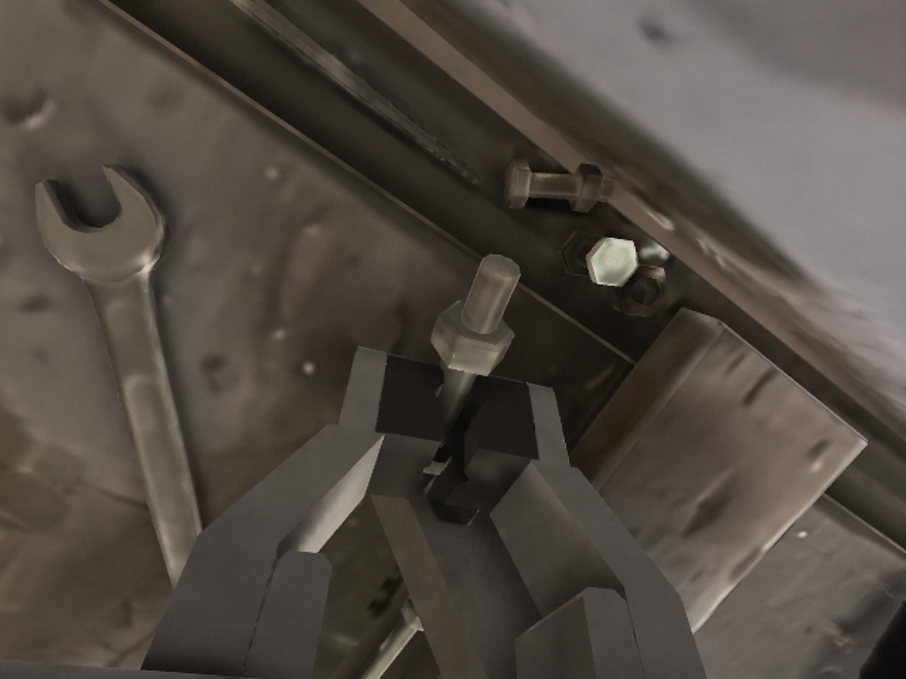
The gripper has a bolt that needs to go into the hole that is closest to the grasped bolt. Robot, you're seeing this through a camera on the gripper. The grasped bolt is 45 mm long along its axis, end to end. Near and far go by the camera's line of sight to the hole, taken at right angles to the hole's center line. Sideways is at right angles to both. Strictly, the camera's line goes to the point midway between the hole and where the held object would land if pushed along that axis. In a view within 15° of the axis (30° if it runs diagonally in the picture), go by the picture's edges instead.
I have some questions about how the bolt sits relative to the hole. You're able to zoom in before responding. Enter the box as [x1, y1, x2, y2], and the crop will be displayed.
[280, 260, 580, 560]
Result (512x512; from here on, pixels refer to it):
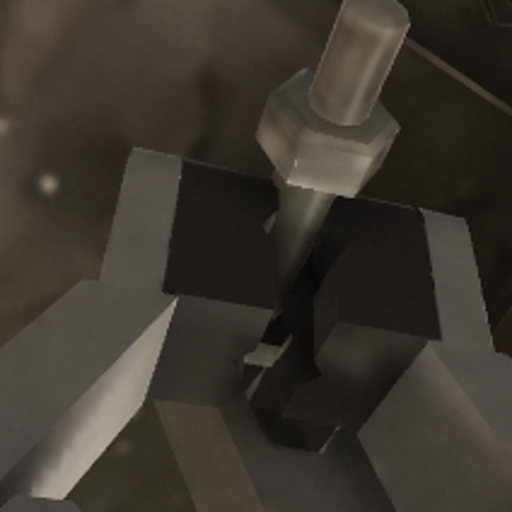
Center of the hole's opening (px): [297, 402]
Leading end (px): [245, 325]
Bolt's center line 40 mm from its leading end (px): [361, 50]
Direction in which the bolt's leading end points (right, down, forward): [-0.29, 0.74, 0.61]
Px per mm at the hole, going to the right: 8.4
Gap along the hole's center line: 7 mm
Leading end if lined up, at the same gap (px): [315, 374]
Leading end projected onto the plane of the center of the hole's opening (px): [231, 356]
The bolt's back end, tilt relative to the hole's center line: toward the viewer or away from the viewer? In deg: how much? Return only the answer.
Away, 4 deg
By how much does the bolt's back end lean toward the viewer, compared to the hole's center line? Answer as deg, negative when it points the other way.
-4
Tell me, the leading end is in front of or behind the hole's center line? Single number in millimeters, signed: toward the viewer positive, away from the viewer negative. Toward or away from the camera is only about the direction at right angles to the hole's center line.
-1
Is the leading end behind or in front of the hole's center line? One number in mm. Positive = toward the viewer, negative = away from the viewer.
-1
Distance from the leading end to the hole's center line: 10 mm
